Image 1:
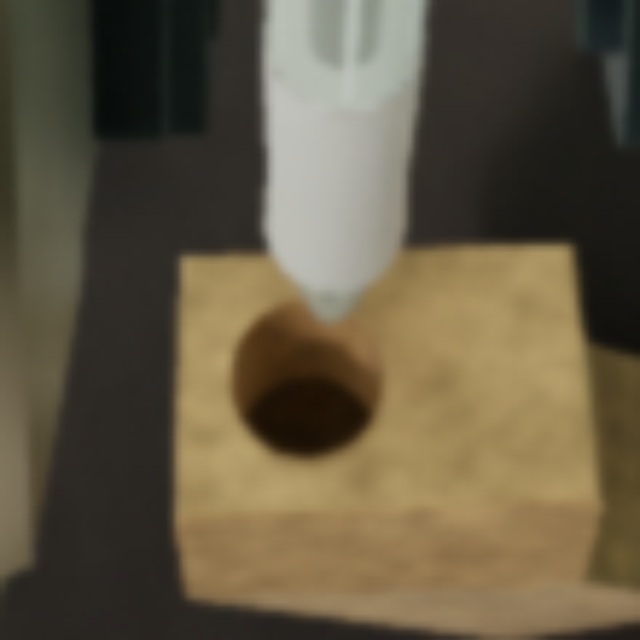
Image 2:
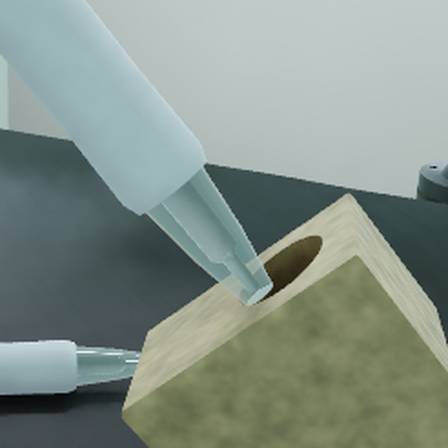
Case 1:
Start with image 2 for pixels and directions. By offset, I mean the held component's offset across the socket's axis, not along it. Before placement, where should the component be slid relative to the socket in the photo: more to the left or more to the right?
It should be slid more to the right.

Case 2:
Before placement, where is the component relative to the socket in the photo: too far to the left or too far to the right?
It's too far to the left.

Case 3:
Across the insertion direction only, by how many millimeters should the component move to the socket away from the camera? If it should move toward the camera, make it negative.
+5.5 mm

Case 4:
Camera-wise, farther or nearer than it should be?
Nearer

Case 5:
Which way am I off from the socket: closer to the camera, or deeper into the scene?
Closer to the camera.

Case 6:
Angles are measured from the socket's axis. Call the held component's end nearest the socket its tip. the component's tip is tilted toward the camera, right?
yes

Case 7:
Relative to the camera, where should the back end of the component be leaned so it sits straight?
Toward the camera

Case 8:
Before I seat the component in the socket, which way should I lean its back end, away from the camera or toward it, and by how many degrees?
Toward the camera, by 4 degrees.
